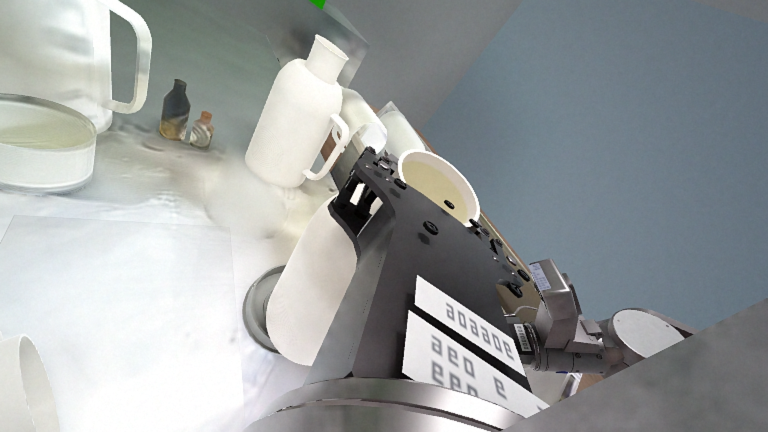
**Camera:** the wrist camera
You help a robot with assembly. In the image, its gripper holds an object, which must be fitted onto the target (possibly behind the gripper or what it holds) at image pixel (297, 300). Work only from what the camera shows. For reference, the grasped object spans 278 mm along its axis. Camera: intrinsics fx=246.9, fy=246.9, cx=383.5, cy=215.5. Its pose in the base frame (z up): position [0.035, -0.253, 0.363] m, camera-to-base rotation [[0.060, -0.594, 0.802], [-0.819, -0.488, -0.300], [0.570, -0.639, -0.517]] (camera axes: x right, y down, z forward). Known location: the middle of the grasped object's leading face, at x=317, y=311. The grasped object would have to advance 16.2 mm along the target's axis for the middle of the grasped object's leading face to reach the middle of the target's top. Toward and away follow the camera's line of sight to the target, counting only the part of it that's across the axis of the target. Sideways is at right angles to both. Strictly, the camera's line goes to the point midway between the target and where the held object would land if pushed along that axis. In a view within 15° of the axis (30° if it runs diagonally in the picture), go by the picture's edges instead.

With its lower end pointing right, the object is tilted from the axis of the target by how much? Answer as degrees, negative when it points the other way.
1
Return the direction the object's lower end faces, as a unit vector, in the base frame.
[0.20, -0.10, -0.98]
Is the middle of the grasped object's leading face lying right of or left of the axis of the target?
right
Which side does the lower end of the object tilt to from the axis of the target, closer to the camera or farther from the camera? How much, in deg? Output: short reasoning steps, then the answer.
Lower end at x=317, y=311
50 mm back along its center line: x=328, y=300
If it were straight, that would be at x=333, y=294
The difference has a component of 7.3 px closer to the camera
At about 0.66 px/mm, that's 7.3 / 0.66 = 11.1 mm
Its rear end leans asin(11.1 / 50) = 13° that way, so its lower end points farther from the camera
So: farther, 13 degrees
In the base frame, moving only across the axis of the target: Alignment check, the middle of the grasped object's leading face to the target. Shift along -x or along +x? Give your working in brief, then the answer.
Move right ≈ -31.5 mm, along [-0.37, -0.93, 0.00]
Move farther from the camera ≈ 2.6 mm, along [0.93, -0.37, 0.00]
x: -31.5 × -0.37 + 2.6 × 0.93 = 14.1 mm
So: +x
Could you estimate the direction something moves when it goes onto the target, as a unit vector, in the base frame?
[0.00, 0.00, -1.00]
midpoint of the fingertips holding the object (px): x=427, y=194
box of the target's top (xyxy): [249, 263, 336, 346]
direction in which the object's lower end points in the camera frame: [-0.46, 0.55, 0.69]
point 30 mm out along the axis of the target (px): x=305, y=290
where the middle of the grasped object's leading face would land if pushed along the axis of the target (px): x=312, y=316
